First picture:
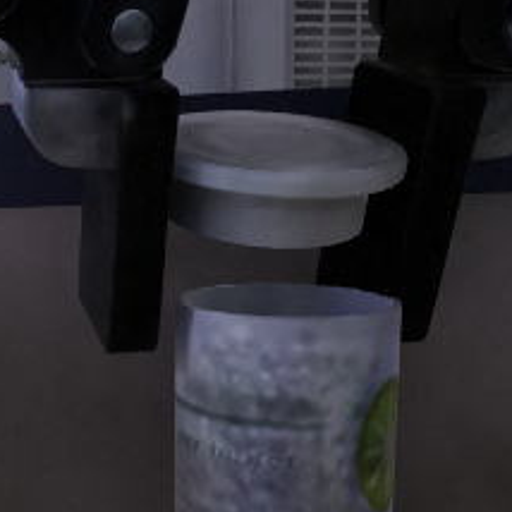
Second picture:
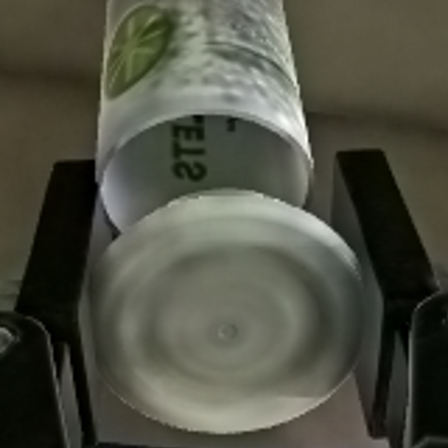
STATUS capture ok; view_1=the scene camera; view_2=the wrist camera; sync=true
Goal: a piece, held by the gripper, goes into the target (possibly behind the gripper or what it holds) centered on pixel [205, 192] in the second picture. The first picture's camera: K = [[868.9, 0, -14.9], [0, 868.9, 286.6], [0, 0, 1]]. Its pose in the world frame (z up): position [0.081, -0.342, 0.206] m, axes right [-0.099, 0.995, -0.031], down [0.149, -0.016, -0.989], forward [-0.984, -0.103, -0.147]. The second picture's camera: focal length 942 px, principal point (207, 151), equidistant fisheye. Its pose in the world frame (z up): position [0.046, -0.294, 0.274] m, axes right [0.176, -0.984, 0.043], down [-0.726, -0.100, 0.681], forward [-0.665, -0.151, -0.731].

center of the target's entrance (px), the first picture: (283, 299)
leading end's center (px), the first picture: (259, 213)
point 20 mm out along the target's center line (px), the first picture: (286, 154)
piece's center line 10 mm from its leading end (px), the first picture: (269, 144)
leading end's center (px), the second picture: (224, 280)
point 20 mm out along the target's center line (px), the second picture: (211, 310)
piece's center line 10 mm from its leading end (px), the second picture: (227, 328)
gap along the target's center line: 12 mm
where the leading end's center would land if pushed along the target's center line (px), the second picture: (219, 214)
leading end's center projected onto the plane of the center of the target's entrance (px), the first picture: (258, 295)
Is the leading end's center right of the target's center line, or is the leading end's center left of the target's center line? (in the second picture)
right
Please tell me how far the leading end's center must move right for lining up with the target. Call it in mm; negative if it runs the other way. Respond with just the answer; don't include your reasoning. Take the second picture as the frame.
-2
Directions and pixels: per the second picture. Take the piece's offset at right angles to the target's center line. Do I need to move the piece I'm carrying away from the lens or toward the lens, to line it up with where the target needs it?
I need to move it toward the lens.
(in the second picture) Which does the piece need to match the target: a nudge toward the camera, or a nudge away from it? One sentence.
It needs a nudge toward the camera.
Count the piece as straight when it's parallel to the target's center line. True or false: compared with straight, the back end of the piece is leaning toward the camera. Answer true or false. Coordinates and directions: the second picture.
true
